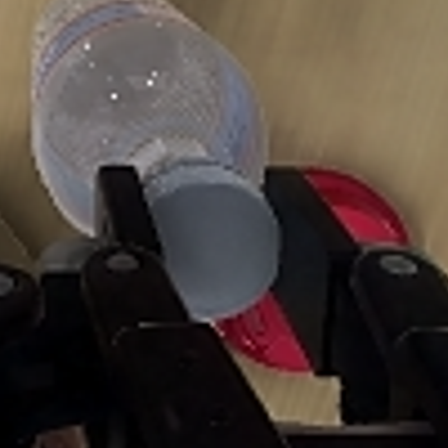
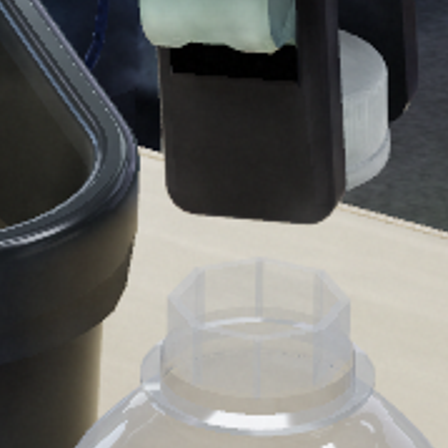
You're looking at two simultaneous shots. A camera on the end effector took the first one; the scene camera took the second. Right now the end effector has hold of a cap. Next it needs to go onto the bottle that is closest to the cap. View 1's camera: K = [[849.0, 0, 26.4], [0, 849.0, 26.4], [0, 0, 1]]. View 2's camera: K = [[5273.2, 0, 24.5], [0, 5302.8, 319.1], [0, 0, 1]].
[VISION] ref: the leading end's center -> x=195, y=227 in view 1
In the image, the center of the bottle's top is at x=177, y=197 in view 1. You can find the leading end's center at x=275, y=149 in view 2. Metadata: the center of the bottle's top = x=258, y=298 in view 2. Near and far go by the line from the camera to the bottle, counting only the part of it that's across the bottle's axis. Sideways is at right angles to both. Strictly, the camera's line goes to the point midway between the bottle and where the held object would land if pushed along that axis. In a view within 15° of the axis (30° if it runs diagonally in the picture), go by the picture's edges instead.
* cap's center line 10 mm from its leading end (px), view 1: x=205, y=247
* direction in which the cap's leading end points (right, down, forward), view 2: [-0.01, 0.88, 0.47]
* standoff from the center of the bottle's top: 21.4 mm
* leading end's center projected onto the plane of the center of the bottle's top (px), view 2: x=272, y=299
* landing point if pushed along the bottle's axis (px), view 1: x=177, y=189
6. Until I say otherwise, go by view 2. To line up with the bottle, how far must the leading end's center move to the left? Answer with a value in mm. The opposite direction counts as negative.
1.8
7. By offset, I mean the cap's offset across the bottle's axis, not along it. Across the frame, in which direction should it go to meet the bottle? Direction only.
left
